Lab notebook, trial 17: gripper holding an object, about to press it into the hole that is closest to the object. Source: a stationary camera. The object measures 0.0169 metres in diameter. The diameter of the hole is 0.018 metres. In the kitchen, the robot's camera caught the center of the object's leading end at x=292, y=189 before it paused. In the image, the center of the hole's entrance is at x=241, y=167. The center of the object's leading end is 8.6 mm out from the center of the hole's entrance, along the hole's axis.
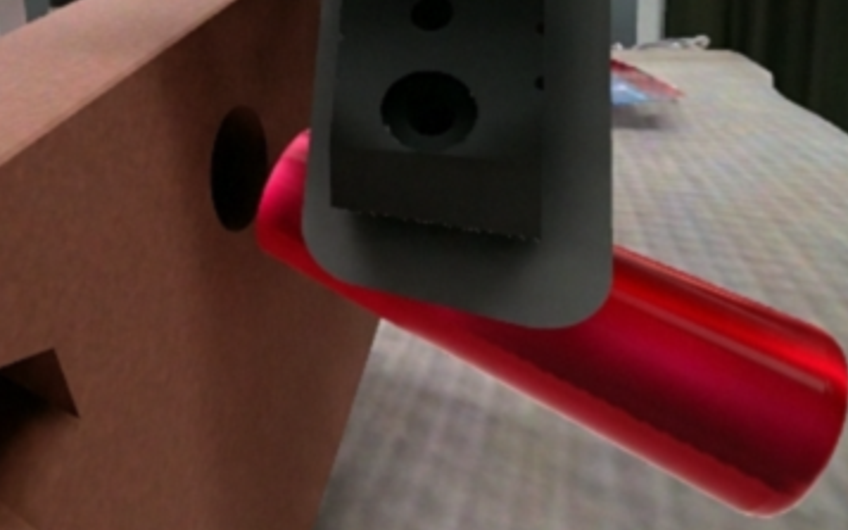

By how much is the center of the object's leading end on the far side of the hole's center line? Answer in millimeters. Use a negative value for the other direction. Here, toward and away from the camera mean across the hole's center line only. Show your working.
Leading end at x=292, y=189, hole at x=241, y=167
Gap along the axis ≈ 8.6 mm
Pushed straight in, it lands at x=229, y=180
Its miss has a component of 10.4 px towards the camera
Scale that way ≈ 3.23 px/mm
Offset = 10.4 / 3.23 = 3.2 mm
Final answer: -3.2
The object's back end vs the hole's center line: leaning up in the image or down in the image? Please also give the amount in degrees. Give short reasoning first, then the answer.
Leading end at x=292, y=189
30 mm back along its center line: x=602, y=335
If it were straight, that would be at x=623, y=235
The difference has a component of 104.9 px down in the image
At about 11.55 px/mm, that's 104.9 / 11.55 = 9.1 mm
Its back end leans asin(9.1 / 30) = 18° that way, so its leading end points up in the image
Final answer: down, 18 deg
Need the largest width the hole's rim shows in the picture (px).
128 px
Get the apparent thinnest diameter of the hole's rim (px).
56 px
